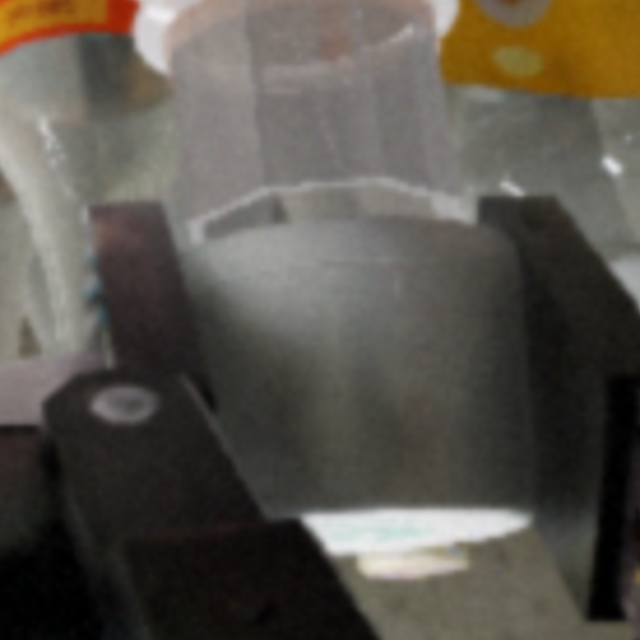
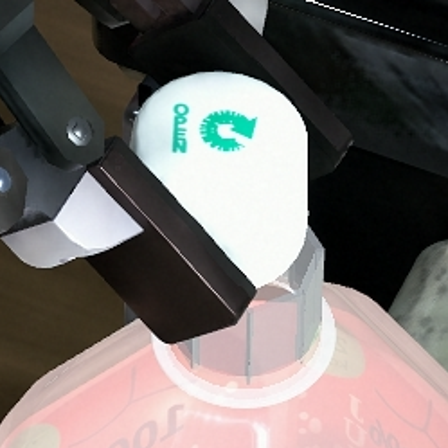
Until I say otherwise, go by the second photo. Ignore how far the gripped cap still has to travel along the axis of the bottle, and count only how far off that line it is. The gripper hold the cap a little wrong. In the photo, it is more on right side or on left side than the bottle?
Left side
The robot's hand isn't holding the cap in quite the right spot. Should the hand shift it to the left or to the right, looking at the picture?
It should shift it to the right.
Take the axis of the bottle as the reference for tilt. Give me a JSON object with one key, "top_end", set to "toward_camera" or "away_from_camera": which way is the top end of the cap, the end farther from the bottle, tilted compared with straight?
{"top_end": "toward_camera"}
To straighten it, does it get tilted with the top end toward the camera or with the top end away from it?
Top away
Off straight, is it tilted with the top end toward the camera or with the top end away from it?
Top toward
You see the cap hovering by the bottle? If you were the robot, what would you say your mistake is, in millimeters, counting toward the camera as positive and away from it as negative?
-2 mm
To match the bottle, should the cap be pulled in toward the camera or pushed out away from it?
Pulled in
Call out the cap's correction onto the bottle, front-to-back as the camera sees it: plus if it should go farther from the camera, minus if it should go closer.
-2 mm
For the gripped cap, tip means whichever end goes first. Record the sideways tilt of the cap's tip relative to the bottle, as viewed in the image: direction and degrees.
Left, 2.7°
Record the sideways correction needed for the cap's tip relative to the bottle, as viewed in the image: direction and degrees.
Right, 2.7°
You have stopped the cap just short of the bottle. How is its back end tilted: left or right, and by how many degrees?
Right, 2.7°
